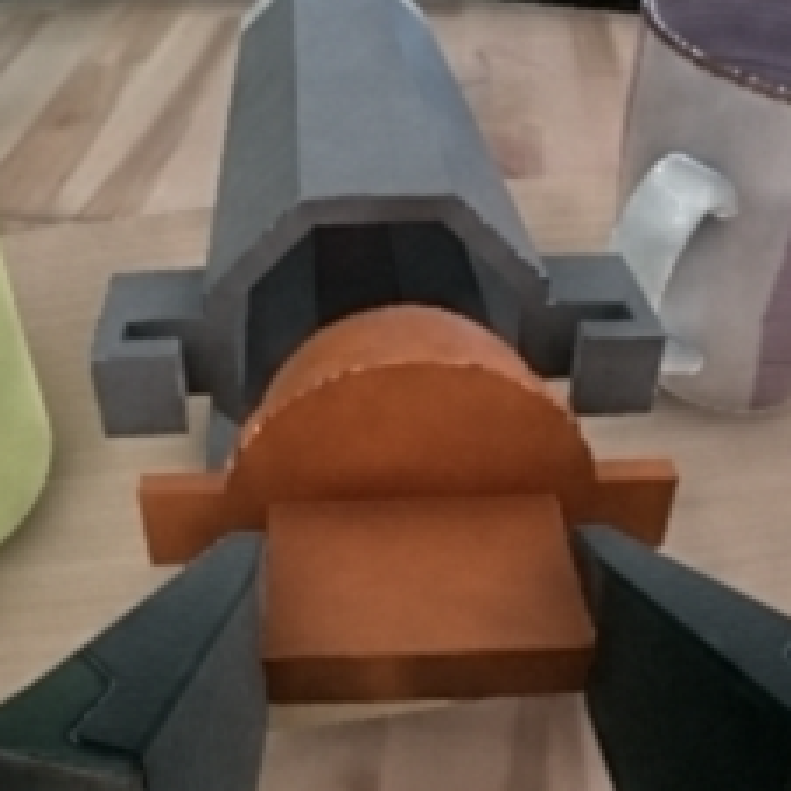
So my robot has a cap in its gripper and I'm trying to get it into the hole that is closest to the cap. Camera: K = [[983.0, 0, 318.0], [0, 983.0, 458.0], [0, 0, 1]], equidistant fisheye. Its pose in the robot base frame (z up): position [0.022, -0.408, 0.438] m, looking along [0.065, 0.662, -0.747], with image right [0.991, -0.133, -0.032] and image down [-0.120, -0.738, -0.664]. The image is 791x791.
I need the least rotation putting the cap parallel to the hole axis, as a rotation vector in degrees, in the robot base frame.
[3, 0, 1]
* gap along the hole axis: 9.5 mm
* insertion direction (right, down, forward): [-0.03, -0.65, 0.76]
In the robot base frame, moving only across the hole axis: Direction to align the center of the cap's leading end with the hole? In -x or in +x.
-x
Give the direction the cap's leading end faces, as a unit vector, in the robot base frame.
[0.12, 0.97, -0.20]
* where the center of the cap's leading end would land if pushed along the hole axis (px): [394, 379]
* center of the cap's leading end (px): [400, 419]
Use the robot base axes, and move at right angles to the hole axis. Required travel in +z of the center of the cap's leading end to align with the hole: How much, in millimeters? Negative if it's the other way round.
5.4
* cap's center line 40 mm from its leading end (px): [425, 635]
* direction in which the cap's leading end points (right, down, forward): [0.00, -0.60, 0.80]
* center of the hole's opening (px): [378, 348]
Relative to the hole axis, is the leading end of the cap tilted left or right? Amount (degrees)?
right, 1°
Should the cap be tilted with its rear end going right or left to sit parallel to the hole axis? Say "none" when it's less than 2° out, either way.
none
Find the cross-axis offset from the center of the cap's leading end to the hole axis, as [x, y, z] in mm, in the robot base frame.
[-2.2, 1.0, 5.4]
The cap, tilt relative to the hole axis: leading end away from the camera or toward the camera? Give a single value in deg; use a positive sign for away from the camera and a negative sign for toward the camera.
3
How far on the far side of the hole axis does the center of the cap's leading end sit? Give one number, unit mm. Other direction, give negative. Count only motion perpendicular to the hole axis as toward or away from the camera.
5.7
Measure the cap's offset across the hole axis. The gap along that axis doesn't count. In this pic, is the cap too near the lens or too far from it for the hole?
Too far
